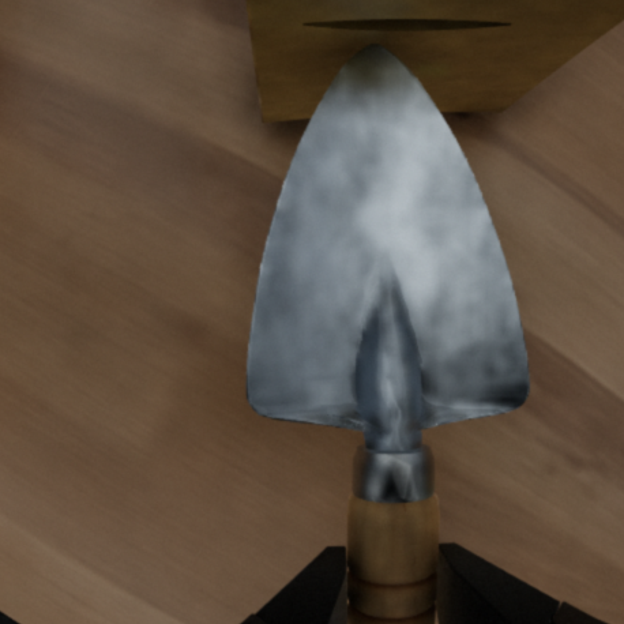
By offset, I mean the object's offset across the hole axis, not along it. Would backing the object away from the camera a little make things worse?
Yes
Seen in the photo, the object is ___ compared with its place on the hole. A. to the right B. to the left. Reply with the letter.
B
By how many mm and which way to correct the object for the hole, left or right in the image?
7.0 mm right
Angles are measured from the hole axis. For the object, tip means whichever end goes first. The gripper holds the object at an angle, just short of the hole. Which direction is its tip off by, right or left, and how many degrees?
Right, 4 degrees
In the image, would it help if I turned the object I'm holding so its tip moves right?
No
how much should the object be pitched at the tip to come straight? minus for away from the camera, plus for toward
+7°
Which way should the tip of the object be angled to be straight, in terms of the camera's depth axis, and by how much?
Toward the camera, 7°
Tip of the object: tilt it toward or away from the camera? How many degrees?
Toward, 7°
